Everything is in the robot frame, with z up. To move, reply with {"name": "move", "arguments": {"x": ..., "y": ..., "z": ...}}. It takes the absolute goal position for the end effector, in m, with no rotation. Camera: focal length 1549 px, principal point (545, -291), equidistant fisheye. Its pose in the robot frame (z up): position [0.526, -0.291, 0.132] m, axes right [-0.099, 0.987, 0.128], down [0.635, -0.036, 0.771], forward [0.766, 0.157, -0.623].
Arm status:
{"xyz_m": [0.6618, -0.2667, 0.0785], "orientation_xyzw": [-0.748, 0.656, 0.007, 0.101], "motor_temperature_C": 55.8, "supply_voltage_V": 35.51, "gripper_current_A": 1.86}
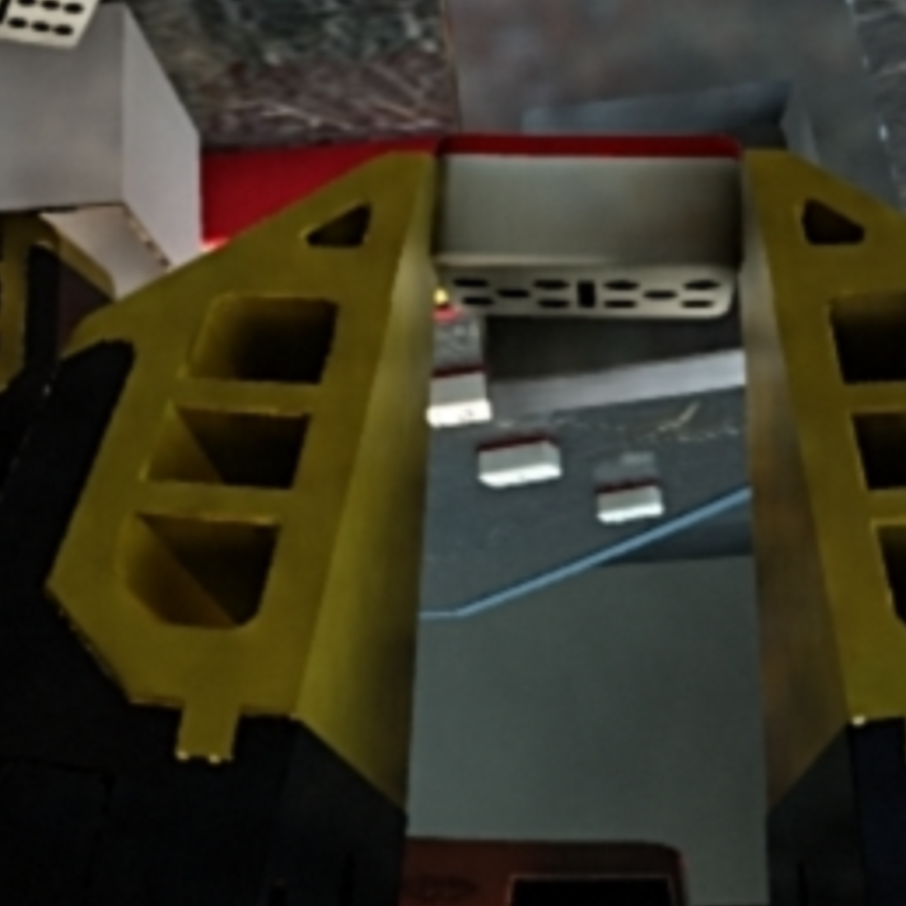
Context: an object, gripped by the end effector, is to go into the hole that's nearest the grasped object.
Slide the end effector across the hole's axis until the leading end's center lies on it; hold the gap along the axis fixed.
{"name": "move", "arguments": {"x": 0.6609, "y": -0.2544, "z": 0.0648}}
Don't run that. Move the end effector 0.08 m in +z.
{"name": "move", "arguments": {"x": 0.6618, "y": -0.2667, "z": 0.1585}}
